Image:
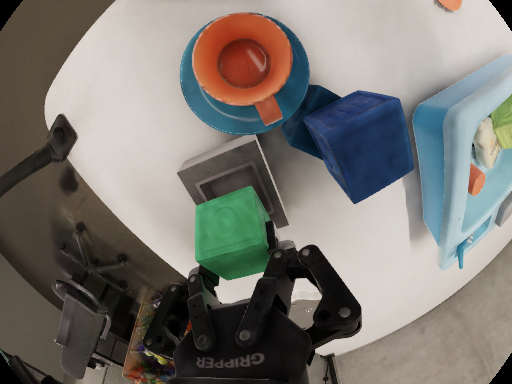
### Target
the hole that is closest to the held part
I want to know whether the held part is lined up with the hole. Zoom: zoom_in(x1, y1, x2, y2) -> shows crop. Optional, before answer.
zoom_in(150, 130, 310, 290)
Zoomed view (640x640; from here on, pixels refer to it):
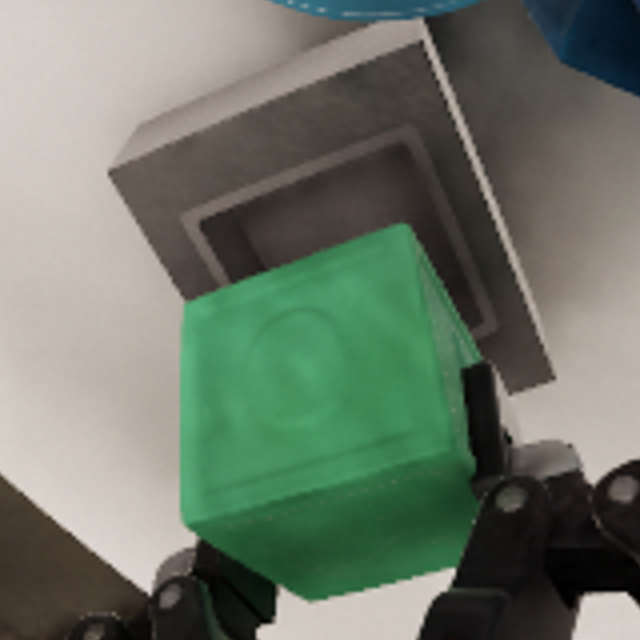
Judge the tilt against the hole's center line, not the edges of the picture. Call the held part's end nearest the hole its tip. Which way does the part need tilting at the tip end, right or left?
Right
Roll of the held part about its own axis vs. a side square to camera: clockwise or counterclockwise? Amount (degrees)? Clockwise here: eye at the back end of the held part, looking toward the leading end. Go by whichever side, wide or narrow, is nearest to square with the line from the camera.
20° counterclockwise
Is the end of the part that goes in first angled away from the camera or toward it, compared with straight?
toward
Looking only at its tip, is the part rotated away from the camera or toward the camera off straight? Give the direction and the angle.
Toward the camera, 16°
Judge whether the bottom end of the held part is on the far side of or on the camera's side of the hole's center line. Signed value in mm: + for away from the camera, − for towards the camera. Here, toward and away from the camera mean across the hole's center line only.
1
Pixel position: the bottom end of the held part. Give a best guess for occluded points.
x=339, y=329
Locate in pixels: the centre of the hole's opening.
x=345, y=275
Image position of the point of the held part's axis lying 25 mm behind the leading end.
x=350, y=420
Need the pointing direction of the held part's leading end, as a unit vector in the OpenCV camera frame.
[-0.16, -0.72, 0.67]
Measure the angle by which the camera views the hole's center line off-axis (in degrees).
32
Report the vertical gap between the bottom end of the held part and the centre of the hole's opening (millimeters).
22
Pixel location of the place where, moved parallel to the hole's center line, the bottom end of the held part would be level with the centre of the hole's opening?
x=343, y=278
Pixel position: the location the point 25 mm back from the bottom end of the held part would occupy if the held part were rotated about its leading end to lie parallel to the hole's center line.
x=334, y=399
